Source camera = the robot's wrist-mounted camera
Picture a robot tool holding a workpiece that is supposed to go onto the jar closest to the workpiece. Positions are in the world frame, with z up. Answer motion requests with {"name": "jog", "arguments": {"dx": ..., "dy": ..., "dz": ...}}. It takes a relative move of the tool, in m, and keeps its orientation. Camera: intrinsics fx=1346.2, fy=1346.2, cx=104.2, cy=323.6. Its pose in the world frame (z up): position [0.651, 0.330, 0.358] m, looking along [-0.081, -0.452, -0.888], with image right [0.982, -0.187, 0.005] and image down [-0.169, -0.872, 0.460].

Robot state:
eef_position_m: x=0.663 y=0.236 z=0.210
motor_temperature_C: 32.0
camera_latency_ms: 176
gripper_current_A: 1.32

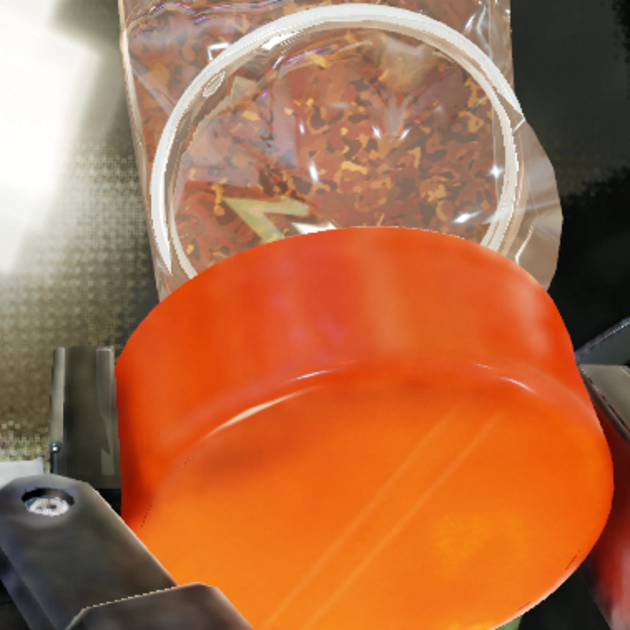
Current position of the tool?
x=0.663 y=0.236 z=0.210
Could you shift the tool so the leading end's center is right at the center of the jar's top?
{"name": "jog", "arguments": {"dx": 0.008, "dy": 0.011, "dz": -0.016}}
